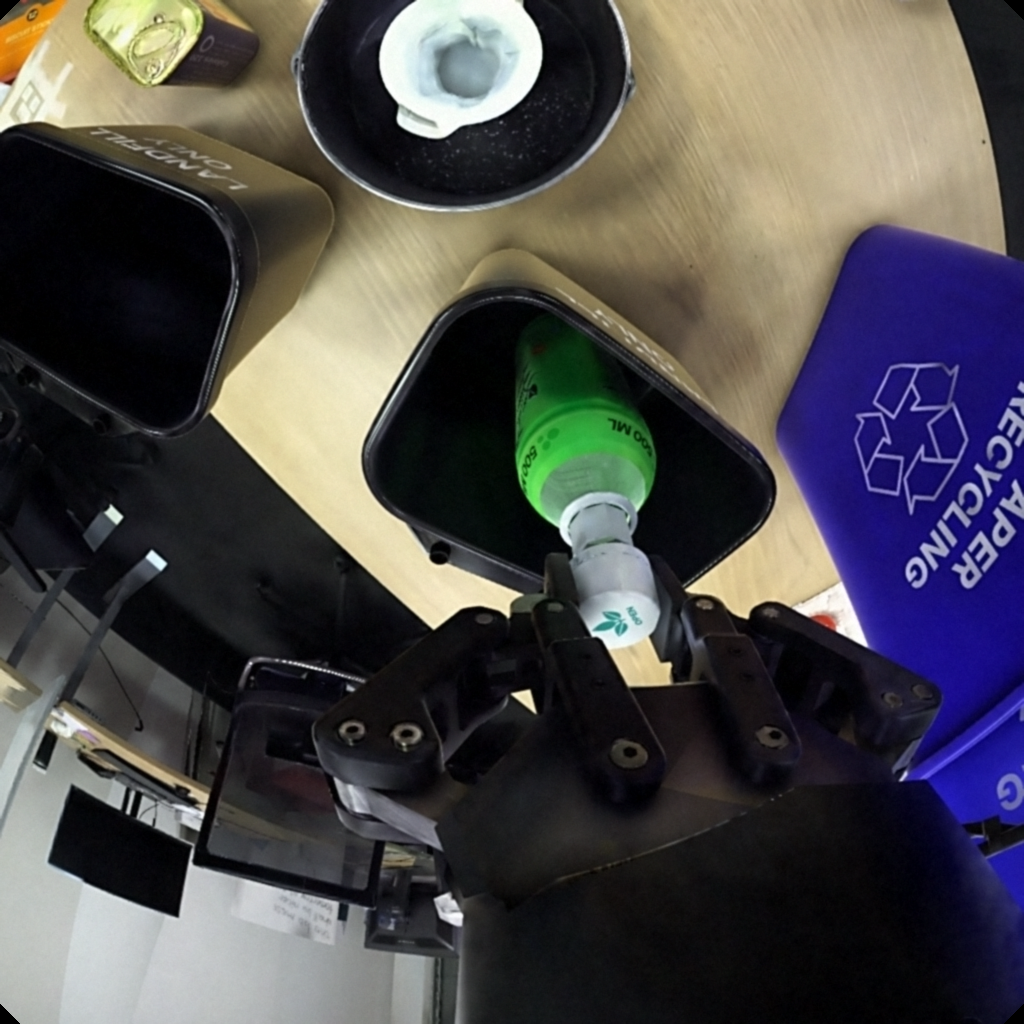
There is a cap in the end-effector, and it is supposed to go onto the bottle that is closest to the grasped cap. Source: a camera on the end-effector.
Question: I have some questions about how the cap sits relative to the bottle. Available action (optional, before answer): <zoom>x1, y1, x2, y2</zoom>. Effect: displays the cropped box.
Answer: <zoom>480, 430, 690, 640</zoom>
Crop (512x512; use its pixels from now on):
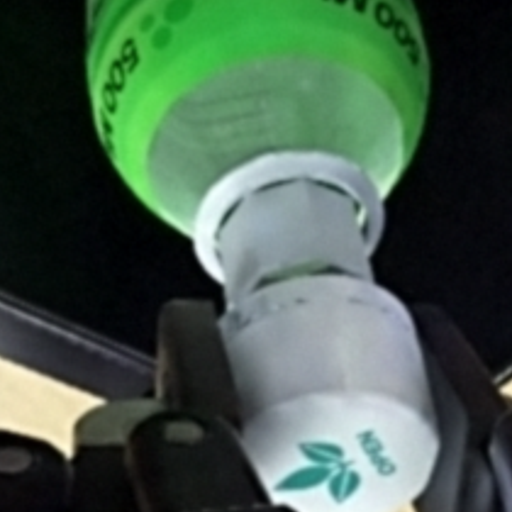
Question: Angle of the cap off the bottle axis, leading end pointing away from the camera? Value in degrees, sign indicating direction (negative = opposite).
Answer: 1
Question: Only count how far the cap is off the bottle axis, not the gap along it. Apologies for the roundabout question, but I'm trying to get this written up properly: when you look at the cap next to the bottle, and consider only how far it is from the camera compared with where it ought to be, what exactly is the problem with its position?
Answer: It's too close to the camera
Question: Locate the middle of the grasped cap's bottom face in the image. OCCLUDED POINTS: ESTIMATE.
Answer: (308, 352)
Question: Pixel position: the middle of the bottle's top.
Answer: (305, 310)
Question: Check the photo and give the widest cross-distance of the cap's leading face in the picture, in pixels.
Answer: 214 px
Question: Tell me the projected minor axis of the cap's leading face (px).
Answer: 144 px
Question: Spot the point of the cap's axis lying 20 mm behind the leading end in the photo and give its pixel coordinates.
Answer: (327, 466)
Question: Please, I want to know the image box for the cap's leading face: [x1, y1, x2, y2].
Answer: [202, 273, 413, 421]
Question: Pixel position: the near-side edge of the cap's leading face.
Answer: (294, 275)
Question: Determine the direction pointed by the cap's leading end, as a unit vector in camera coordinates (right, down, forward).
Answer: [0.01, -0.63, 0.77]
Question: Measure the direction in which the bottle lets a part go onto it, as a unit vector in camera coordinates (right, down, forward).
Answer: [0.00, -0.65, 0.76]
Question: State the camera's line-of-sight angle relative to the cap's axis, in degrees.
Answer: 47°
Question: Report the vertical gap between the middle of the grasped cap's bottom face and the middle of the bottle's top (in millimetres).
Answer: 18 mm
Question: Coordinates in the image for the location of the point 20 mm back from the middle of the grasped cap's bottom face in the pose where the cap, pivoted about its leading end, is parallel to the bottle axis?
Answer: (328, 468)
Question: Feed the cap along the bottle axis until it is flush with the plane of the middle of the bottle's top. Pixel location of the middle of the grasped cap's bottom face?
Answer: (292, 261)
